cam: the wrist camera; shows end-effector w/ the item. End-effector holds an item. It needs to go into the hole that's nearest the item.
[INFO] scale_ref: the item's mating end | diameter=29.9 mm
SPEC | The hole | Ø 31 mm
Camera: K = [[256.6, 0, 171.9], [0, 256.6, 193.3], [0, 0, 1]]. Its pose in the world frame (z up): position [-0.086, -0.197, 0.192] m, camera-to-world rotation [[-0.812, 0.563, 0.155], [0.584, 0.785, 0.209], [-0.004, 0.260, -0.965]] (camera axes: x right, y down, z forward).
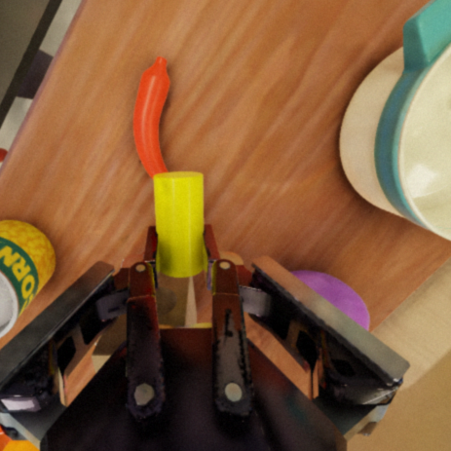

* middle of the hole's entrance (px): (153, 301)
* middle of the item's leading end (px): (181, 266)
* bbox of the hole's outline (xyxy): [130, 286, 176, 318]
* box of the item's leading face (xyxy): [158, 255, 204, 278]
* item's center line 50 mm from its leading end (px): (178, 190)
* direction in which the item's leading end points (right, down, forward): [0.04, 0.98, 0.20]
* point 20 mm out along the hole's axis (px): (149, 274)
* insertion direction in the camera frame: [0.12, 0.96, 0.26]
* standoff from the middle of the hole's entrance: 2.19 cm
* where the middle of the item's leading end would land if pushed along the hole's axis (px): (184, 295)
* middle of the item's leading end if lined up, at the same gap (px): (148, 272)
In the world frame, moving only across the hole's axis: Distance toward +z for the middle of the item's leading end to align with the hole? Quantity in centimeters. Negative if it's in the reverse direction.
+0.34
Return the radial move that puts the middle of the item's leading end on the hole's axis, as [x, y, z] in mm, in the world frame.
[18.2, -10.0, 3.4]
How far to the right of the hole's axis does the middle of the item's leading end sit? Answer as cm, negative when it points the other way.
+2.10
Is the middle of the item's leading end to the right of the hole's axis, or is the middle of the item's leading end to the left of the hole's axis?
right
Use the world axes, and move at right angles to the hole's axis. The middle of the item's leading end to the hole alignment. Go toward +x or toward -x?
+x
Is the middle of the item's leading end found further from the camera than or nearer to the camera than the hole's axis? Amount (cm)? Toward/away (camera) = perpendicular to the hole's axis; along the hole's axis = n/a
further, 0.12 cm
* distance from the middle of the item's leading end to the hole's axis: 2.11 cm
